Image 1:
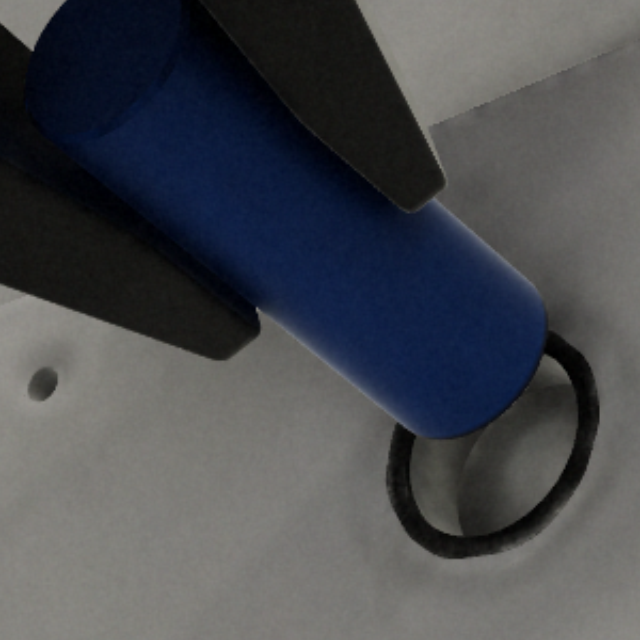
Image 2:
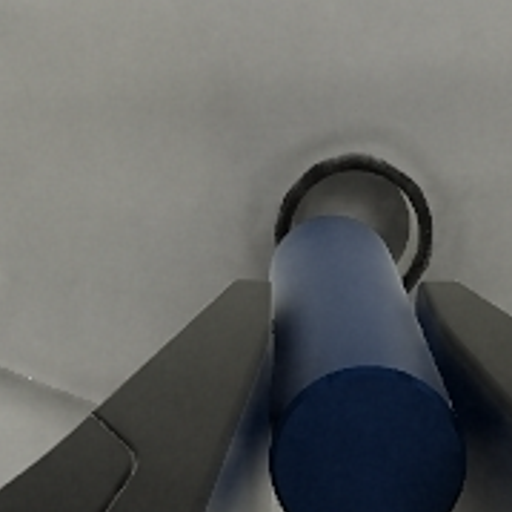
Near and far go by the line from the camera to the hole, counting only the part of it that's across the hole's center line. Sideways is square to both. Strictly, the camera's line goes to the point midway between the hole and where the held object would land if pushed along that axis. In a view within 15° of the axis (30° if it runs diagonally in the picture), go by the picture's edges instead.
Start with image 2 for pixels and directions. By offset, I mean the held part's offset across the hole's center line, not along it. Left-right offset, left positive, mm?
3.4 mm

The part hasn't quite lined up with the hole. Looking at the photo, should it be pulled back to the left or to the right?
It should be pulled back to the right.

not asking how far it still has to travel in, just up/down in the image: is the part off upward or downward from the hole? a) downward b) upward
a

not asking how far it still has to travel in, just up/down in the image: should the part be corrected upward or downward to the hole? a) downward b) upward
b

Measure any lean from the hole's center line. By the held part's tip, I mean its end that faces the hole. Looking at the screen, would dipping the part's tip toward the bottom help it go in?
Yes

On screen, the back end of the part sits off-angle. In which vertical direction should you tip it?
Up
